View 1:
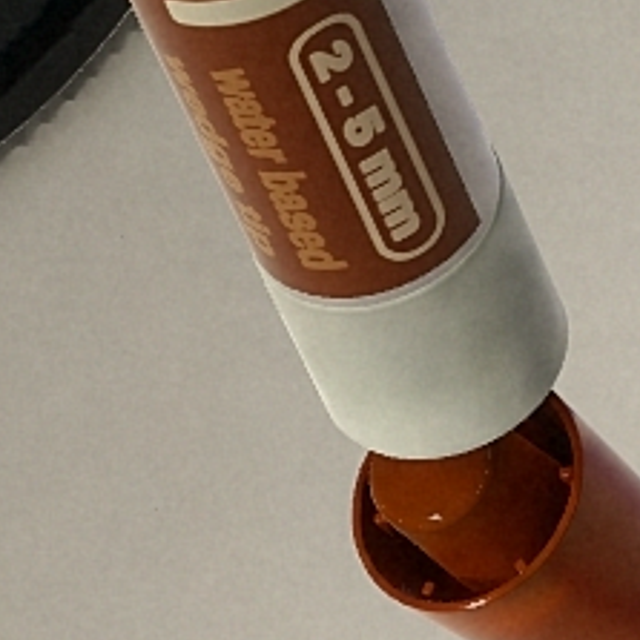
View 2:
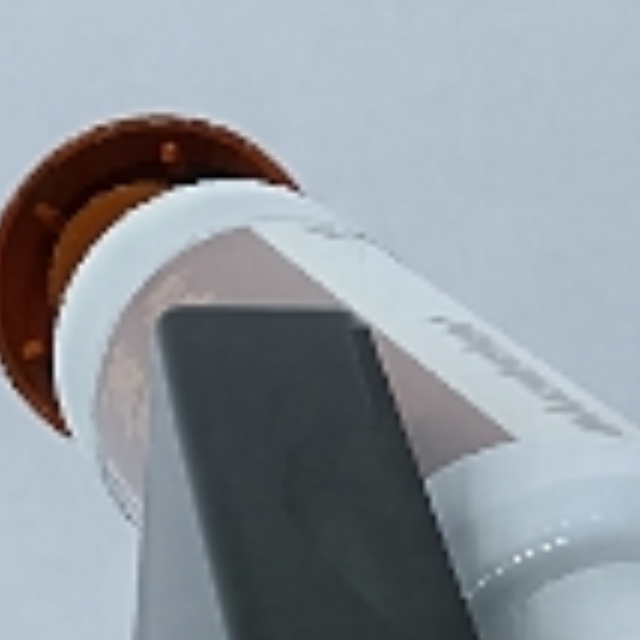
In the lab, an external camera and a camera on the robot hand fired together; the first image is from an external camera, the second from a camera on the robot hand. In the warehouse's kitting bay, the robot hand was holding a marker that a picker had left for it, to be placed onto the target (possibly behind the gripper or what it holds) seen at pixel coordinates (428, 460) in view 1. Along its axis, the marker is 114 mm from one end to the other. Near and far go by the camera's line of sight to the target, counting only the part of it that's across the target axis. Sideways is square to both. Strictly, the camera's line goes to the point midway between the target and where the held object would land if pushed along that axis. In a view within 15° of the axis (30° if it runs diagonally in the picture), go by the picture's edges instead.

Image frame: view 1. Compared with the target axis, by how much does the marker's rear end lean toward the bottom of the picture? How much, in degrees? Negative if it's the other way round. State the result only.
-18
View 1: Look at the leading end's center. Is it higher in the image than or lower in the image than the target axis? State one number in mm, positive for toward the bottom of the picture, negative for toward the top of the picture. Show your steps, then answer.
Leading end at x=446, y=359, target at x=428, y=460
Gap along the axis ≈ 4.3 mm
Pushed straight on, it lands at x=476, y=383
Its miss has a component of 90.9 px toward the top of the picture
Scale that way ≈ 14.63 px/mm
Offset = 90.9 / 14.63 = 6.2 mm
Answer: -6.2
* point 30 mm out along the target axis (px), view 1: x=205, y=293
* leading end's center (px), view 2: x=227, y=354
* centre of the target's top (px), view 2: x=145, y=278
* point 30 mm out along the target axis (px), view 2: x=74, y=214
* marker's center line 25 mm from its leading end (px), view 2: x=304, y=431
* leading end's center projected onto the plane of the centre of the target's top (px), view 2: x=234, y=360
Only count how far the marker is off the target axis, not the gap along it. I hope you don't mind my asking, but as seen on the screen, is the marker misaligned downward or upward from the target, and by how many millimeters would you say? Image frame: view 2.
Downward, 4.3 mm
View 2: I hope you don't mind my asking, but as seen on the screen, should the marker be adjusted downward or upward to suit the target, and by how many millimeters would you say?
Upward, 4.3 mm
